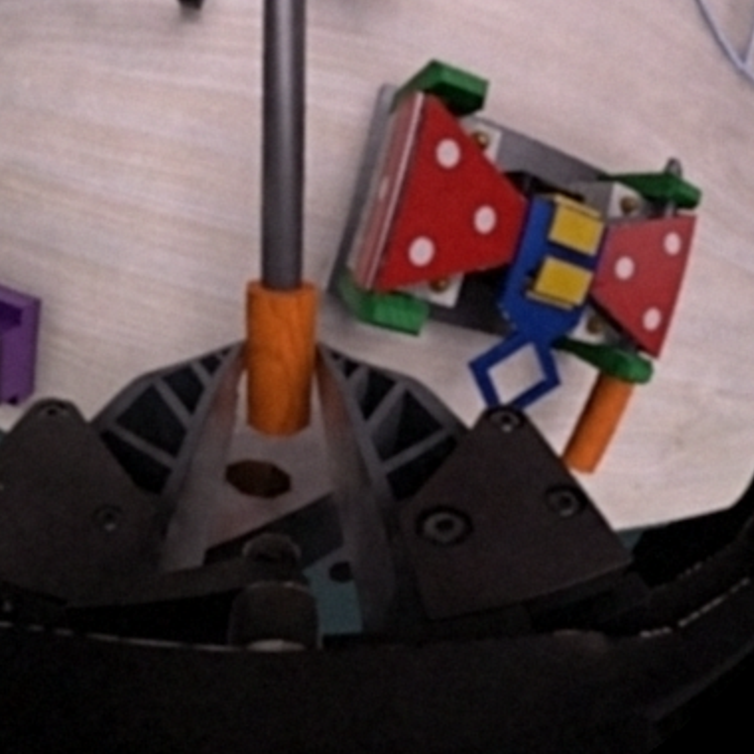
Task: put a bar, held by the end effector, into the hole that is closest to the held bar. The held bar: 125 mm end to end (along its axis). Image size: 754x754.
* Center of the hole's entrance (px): [258, 478]
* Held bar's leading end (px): [278, 419]
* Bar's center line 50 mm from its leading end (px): [282, 240]
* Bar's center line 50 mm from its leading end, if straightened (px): [318, 241]
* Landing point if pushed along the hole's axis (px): [265, 474]
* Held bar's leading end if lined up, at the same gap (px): [272, 422]
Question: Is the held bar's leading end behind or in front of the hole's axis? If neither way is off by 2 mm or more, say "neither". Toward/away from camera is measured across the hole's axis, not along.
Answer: Behind
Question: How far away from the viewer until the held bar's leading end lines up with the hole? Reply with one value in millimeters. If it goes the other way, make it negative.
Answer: -2.7
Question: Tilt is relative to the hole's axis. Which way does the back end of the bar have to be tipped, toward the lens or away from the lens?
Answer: Away from the lens
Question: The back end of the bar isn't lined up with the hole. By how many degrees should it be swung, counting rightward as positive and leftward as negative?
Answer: +10°
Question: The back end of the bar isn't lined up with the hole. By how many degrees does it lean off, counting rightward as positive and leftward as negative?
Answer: -10°
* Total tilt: 12°
